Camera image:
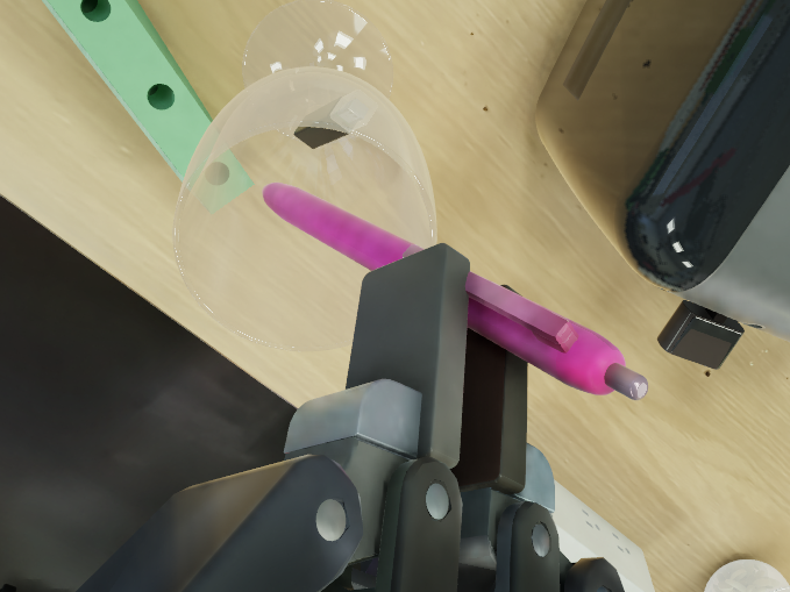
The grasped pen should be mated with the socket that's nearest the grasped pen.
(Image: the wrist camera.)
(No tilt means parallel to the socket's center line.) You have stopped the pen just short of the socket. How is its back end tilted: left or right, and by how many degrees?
Right, 2.6°

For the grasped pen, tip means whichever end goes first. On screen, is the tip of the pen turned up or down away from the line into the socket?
down

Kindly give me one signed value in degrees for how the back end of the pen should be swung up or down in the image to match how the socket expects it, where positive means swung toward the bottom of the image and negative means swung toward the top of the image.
+5.0°

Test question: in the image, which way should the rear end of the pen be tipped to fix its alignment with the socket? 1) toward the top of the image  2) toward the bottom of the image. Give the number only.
2

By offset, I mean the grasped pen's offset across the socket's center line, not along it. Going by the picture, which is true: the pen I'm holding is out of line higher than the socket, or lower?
higher

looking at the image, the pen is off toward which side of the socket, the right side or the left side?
the left side
